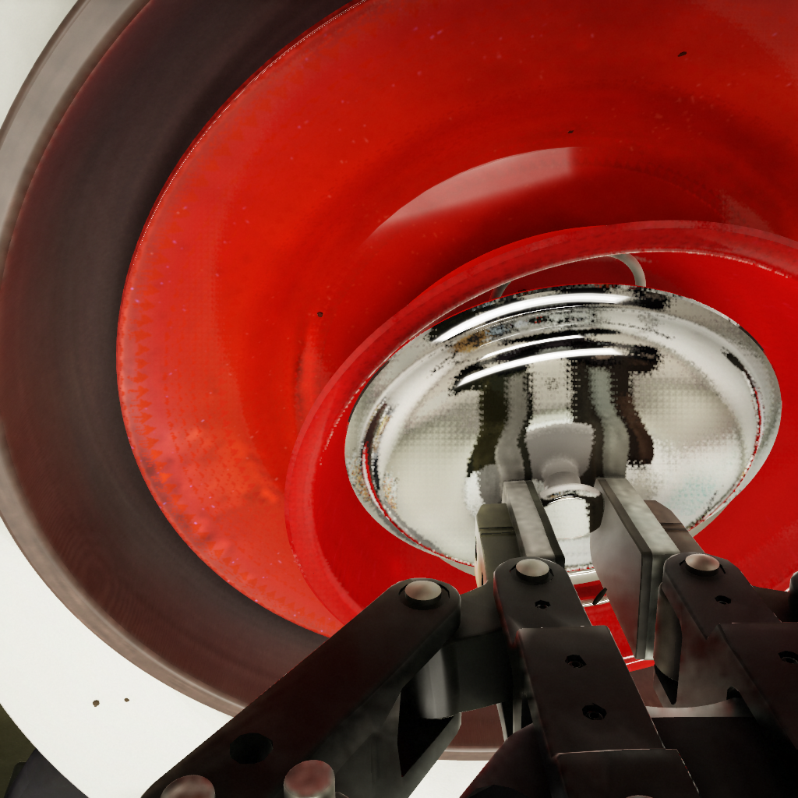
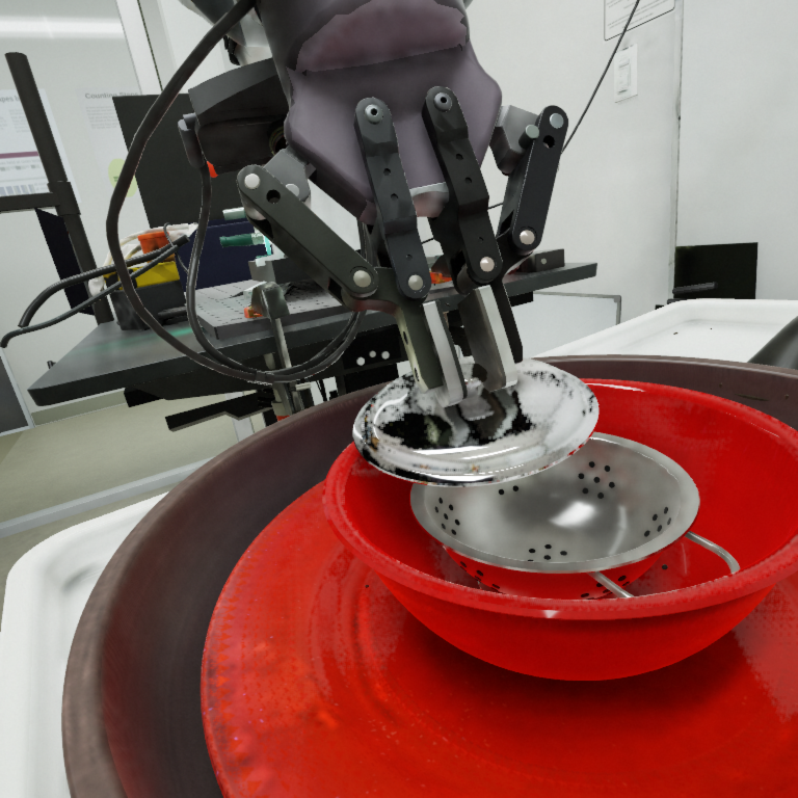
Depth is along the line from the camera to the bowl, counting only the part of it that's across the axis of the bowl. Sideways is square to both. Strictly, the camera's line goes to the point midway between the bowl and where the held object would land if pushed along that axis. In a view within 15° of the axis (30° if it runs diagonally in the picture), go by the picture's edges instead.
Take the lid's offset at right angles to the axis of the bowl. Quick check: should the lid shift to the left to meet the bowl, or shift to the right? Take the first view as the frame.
It should shift to the right.

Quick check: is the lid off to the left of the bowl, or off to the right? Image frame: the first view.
It's off to the left.

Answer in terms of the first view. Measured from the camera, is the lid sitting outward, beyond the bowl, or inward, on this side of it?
Inward

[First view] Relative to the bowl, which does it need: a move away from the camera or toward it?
away

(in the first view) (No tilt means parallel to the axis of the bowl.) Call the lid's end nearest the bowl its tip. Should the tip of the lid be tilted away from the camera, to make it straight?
Yes

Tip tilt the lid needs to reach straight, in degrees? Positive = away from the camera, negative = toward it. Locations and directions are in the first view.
+6°

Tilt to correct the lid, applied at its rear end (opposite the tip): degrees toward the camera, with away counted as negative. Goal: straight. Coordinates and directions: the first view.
6°

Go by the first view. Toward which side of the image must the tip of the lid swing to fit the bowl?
Left

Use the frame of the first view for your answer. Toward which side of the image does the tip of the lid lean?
Right

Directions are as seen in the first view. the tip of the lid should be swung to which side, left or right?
left
